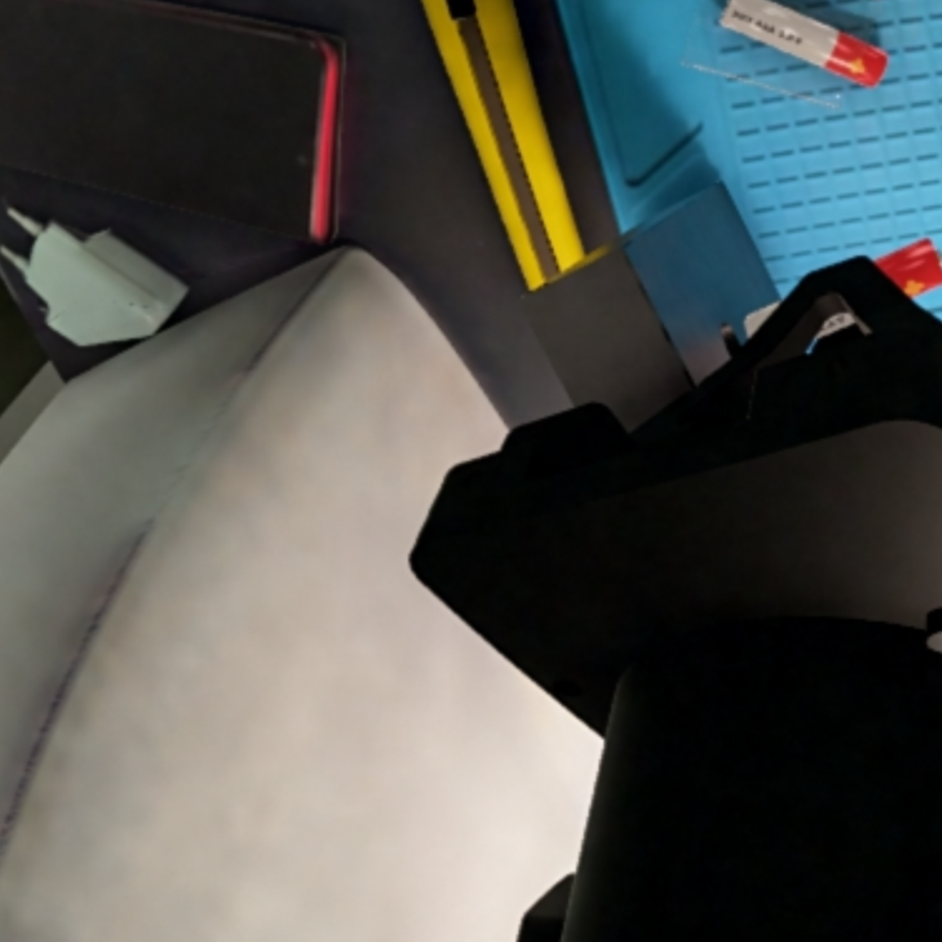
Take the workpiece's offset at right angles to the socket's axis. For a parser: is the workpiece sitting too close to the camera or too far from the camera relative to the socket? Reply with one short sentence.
It is too far from the camera.
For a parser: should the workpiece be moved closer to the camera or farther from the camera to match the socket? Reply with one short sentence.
It should be moved closer to the camera.
